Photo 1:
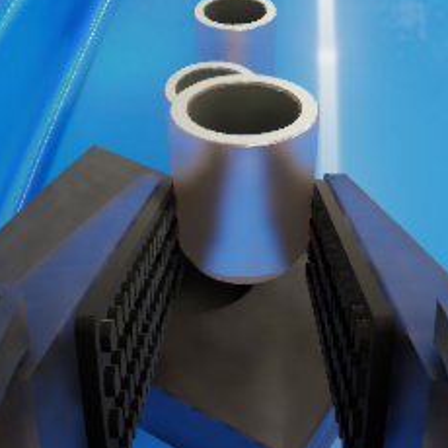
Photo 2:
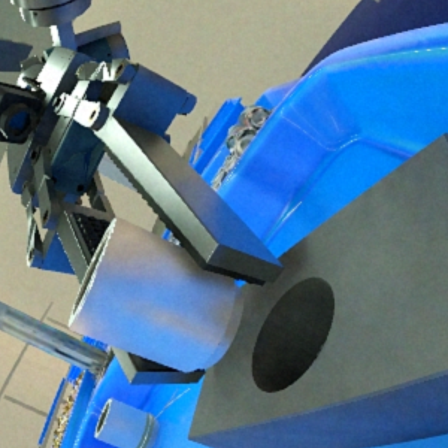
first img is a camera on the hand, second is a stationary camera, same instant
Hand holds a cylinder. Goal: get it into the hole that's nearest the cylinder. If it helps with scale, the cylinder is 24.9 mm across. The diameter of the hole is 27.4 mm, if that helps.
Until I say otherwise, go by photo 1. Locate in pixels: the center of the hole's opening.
(197, 261)
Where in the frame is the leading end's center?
(244, 248)
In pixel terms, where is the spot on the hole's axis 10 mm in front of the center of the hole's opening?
(194, 228)
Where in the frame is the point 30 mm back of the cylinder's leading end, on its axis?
(244, 111)
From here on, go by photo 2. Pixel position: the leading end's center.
(216, 325)
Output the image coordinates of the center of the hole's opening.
(289, 332)
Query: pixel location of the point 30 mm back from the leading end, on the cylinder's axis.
(94, 273)
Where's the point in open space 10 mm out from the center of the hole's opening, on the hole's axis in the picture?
(251, 312)
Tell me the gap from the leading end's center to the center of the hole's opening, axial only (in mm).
12 mm
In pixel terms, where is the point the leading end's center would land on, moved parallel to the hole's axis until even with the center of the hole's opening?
(257, 346)
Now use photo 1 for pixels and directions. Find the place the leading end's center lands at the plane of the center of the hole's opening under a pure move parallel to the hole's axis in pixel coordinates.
(244, 286)
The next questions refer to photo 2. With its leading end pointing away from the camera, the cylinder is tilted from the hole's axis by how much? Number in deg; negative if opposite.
6
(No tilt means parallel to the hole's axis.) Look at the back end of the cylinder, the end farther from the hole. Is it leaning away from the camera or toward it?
Toward it
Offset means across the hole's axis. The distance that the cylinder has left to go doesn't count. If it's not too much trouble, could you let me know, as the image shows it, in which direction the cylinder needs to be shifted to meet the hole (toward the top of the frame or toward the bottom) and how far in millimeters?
Toward the top of the frame, 6 mm
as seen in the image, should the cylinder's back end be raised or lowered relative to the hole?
it should be raised.
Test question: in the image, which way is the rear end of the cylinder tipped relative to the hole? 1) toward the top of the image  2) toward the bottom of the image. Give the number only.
2
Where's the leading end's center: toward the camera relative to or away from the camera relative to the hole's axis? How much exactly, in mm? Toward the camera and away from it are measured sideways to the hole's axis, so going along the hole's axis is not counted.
Away, 11 mm
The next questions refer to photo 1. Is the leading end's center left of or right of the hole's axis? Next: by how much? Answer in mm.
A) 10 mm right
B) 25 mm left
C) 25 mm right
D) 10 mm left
A
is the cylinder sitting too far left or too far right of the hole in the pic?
too far right
